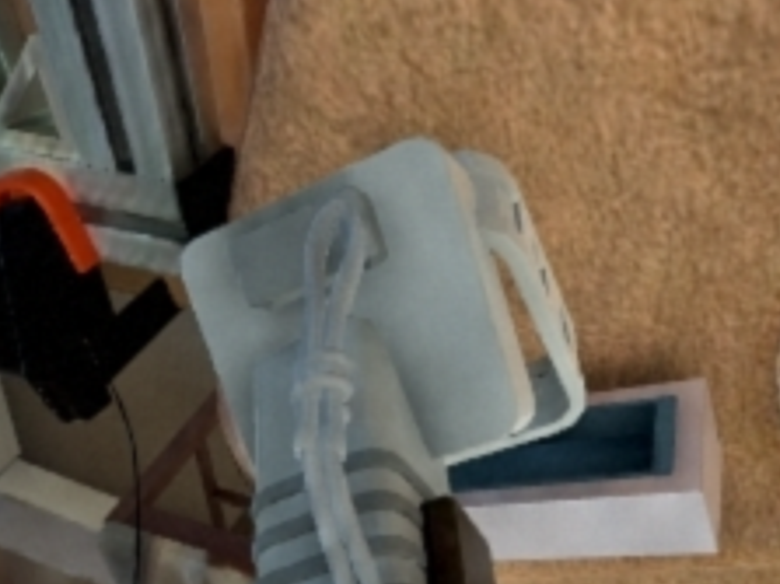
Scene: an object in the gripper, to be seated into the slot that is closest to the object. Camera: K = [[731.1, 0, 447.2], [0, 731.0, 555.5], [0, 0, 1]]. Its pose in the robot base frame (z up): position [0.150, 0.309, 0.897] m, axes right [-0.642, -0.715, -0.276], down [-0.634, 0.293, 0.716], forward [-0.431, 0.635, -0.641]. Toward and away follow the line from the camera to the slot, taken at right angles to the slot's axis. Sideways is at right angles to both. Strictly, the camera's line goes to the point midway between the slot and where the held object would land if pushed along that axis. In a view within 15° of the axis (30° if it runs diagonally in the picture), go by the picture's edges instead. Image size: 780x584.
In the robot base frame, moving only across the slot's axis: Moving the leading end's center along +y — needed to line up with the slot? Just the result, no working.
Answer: no
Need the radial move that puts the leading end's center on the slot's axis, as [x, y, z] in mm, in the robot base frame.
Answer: [-2.1, -12.0, -8.1]
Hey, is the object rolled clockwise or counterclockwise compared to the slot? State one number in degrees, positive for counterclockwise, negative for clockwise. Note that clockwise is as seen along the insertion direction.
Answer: 13.1
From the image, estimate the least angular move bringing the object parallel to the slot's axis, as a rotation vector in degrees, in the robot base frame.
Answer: [1, 4, 1]
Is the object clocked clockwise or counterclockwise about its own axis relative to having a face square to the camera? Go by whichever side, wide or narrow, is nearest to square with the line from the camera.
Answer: clockwise
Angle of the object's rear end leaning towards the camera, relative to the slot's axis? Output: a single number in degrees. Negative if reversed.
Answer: 4.6
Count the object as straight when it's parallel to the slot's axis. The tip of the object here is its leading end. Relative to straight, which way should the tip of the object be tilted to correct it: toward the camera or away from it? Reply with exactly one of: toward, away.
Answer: toward
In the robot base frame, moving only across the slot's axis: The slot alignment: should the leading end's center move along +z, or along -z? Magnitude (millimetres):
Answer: -z, 8.1 mm
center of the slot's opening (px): (535, 448)
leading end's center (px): (468, 425)
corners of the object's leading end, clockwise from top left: (379, 421), (560, 361), (571, 429), (380, 486)
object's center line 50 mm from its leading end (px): (392, 316)
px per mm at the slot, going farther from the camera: 2.3
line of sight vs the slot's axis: 41.3°
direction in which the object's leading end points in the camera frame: [0.40, 0.39, 0.83]
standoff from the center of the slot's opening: 26.1 mm
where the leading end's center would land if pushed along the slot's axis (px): (498, 472)
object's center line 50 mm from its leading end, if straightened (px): (392, 304)
